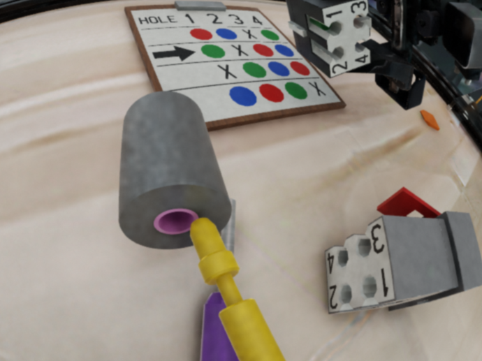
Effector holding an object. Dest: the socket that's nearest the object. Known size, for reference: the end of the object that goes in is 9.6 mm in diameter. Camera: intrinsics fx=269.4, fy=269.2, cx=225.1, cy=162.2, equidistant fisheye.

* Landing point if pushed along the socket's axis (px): (197, 214)
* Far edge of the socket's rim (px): (178, 231)
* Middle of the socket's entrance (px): (176, 222)
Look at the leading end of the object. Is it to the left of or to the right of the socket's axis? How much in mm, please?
6 mm right
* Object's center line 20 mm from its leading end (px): (227, 286)
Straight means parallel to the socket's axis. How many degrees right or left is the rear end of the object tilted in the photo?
9° right.
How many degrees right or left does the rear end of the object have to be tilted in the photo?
9° left.
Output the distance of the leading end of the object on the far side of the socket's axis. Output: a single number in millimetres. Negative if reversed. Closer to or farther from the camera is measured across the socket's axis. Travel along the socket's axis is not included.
-2
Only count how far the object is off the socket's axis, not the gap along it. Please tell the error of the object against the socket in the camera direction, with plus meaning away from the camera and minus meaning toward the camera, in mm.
-2 mm
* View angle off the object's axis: 62°
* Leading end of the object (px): (199, 222)
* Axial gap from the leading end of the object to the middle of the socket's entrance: 3 mm
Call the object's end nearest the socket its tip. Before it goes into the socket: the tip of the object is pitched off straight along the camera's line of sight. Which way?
Toward the lens
